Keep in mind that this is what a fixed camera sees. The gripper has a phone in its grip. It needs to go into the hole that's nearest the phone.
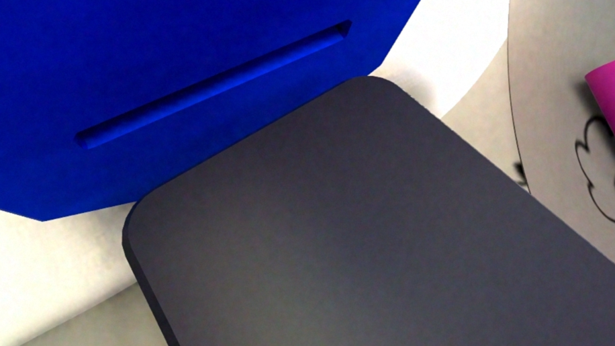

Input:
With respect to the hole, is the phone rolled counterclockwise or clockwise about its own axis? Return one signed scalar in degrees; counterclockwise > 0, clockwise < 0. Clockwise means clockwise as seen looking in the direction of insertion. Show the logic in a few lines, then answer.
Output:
Across its leading end, its midline runs from (134, 205) to (356, 79)
Matched to the hole, that would run from (136, 208) to (356, 76)
So it's rolled about 2° clockwise
Answer: -2

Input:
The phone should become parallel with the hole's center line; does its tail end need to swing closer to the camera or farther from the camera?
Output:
farther

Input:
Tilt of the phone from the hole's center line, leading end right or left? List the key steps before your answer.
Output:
Leading end at (257, 135)
50 mm back along its center line: (404, 312)
If it were straight, that would be at (365, 329)
The difference has a component of 39.2 px right
At about 5.01 px/mm, that's 39.2 / 5.01 = 7.8 mm
Its tail end leans asin(7.8 / 50) = 9° that way, so its leading end points left
Answer: left

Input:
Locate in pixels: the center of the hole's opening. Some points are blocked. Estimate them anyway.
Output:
(226, 80)

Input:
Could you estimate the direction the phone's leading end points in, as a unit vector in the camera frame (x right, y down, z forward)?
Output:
[-0.58, -0.68, 0.45]

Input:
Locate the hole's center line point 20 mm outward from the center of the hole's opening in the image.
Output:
(263, 146)

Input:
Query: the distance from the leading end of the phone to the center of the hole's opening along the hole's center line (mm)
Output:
16.8 mm

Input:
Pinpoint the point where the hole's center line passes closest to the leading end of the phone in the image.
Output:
(257, 135)

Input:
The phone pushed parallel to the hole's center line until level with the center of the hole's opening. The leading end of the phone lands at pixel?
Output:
(226, 81)

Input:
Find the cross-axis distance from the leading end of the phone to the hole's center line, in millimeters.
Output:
0.2 mm
